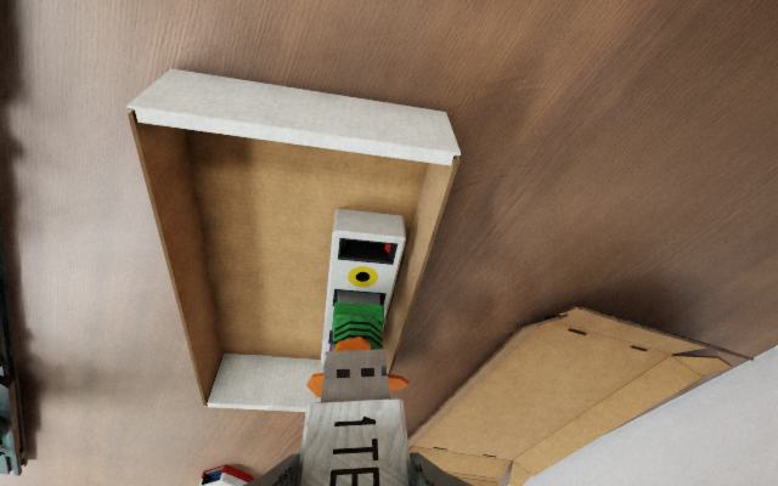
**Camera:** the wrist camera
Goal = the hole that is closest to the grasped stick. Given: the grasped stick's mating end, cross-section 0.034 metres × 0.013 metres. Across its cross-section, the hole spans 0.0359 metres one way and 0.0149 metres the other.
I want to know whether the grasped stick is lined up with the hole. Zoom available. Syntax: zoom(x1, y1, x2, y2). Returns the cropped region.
zoom(160, 86, 560, 486)
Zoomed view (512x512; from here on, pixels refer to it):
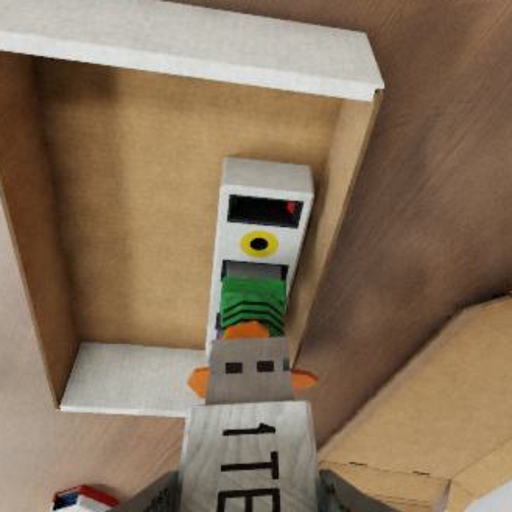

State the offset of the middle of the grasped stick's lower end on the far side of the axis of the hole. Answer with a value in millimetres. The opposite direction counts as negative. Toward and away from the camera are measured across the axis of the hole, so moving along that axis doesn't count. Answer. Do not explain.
-1

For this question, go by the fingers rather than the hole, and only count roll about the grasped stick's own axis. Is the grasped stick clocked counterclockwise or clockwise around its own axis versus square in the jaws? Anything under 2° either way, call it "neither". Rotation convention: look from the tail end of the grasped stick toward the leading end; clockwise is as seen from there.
neither

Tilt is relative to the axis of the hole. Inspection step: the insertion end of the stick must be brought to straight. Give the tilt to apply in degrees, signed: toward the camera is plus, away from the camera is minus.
12°

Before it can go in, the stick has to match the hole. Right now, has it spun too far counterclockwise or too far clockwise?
counterclockwise

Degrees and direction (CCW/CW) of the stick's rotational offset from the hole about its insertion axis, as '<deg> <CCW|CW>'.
8 CCW

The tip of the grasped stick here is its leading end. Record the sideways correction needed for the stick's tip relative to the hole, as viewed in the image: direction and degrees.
Right, 2°

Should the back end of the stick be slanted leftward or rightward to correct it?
It should be slanted leftward.

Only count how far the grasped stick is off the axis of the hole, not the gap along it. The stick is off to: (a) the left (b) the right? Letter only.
a

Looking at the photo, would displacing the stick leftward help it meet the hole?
No

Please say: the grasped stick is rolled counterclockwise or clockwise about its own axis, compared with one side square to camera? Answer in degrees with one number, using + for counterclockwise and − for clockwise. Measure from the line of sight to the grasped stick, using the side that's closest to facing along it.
+2
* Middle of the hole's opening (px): (264, 211)
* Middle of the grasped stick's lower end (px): (250, 346)
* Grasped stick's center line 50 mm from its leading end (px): (249, 447)
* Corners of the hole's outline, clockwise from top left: (232, 196), (300, 203), (295, 226), (230, 219)
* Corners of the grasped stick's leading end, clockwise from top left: (211, 338), (287, 335), (287, 355), (213, 358)
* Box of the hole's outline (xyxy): [230, 196, 300, 226]
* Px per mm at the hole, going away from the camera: 1.3
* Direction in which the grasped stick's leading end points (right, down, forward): [-0.07, -0.48, 0.87]
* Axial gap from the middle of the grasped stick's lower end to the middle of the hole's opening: 91 mm
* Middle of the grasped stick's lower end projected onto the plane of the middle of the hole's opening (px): (254, 210)
